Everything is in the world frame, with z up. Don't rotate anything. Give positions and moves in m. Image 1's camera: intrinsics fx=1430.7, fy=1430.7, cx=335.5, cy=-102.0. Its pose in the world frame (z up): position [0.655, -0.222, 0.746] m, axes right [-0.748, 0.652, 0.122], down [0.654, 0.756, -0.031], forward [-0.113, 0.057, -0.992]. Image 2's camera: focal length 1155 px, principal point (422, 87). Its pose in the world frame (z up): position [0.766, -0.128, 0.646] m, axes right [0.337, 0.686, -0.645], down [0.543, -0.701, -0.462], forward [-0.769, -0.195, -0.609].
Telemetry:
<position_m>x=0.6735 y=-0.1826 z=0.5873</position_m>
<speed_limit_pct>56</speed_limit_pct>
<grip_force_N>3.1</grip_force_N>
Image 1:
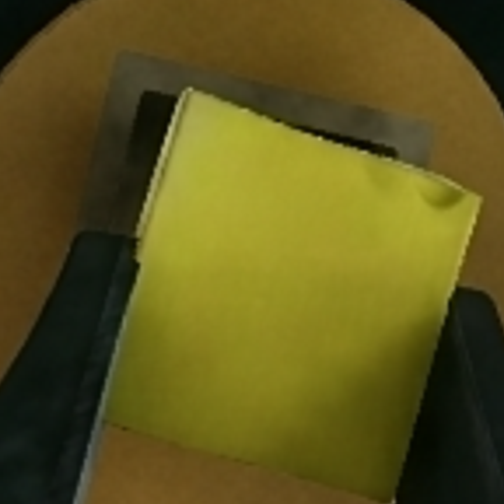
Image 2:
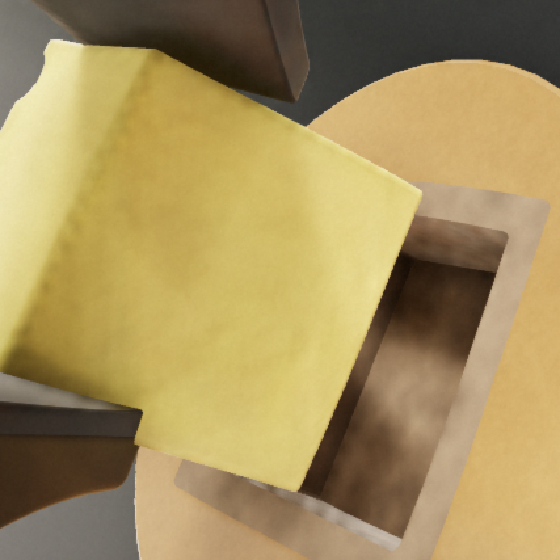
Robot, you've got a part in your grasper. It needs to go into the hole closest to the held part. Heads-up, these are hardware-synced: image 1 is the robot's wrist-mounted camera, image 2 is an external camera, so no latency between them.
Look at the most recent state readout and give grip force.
3.1 N
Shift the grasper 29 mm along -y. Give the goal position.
x=0.6735 y=-0.2116 z=0.5873
